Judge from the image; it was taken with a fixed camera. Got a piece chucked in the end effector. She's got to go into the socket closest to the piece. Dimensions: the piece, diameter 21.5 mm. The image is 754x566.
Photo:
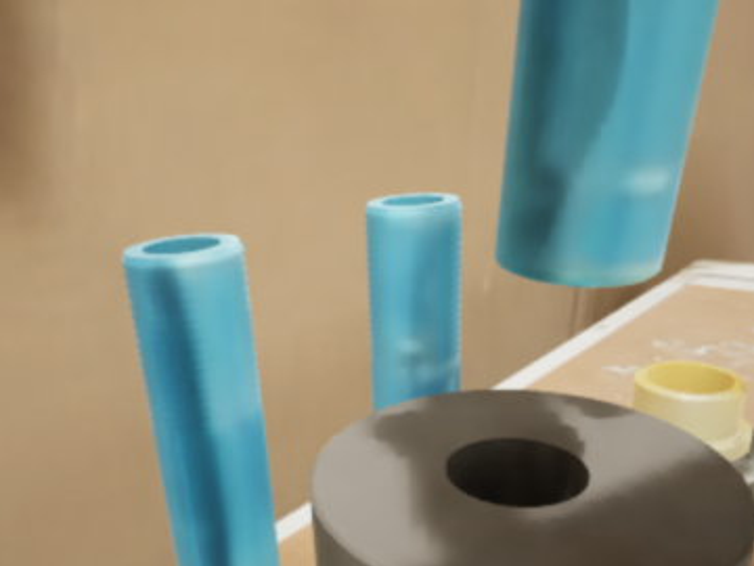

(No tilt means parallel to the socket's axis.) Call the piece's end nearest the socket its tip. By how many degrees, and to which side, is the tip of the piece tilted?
4° to the left

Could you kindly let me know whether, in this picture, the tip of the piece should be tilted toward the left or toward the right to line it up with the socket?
The tip should be tilted toward the right.

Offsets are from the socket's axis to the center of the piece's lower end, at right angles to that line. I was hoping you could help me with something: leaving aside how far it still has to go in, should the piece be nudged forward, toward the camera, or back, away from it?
back

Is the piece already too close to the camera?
Yes

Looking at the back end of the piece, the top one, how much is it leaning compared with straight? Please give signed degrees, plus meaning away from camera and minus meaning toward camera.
-3°

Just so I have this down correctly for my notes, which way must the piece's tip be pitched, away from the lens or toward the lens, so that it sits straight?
Toward

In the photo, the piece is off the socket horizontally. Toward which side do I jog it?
The left side

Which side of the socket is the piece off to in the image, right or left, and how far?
Right, 6.4 mm

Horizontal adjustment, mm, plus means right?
-6.4 mm
